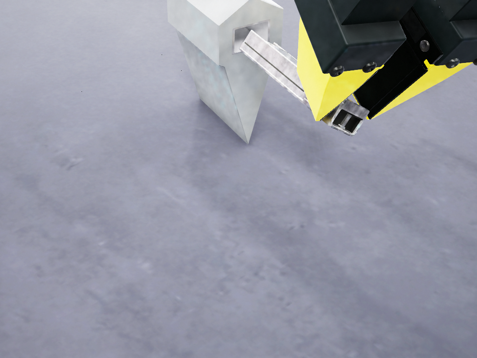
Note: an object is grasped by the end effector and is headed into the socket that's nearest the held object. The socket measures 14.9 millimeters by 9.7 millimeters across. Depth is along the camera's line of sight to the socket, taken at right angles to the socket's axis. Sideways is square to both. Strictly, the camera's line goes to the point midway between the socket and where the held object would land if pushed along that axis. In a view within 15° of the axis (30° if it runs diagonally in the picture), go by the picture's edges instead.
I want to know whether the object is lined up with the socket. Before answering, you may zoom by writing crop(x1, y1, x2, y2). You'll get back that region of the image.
crop(200, 0, 330, 130)
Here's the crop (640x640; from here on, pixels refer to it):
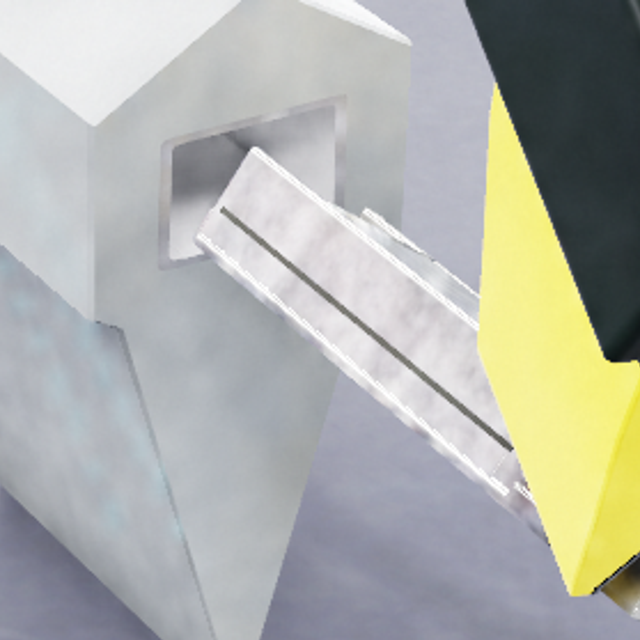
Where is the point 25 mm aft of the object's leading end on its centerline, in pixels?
[462, 372]
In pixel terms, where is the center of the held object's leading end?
[278, 222]
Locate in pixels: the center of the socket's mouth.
[253, 182]
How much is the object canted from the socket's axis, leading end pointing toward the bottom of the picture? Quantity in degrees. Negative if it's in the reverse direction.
-1
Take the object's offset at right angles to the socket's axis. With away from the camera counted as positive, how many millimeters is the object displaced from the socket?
-2.9 mm
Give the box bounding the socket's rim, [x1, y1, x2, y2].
[169, 103, 338, 262]
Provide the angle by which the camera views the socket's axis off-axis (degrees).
41 deg
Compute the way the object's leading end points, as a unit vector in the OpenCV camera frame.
[-0.50, -0.54, 0.68]
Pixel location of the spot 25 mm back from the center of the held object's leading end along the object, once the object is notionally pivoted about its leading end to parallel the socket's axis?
[467, 369]
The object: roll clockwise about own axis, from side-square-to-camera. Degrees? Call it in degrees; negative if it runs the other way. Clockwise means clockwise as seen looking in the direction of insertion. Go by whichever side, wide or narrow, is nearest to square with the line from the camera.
-8
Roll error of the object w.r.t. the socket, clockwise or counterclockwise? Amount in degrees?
clockwise, 37 deg
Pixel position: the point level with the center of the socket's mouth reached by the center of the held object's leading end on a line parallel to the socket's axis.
[221, 177]
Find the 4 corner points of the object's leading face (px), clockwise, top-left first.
[246, 139], [368, 206], [308, 301], [184, 237]
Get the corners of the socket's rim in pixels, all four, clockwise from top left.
[170, 146], [338, 103], [333, 217], [169, 262]
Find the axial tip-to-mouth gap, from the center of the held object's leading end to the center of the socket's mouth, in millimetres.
8.1 mm
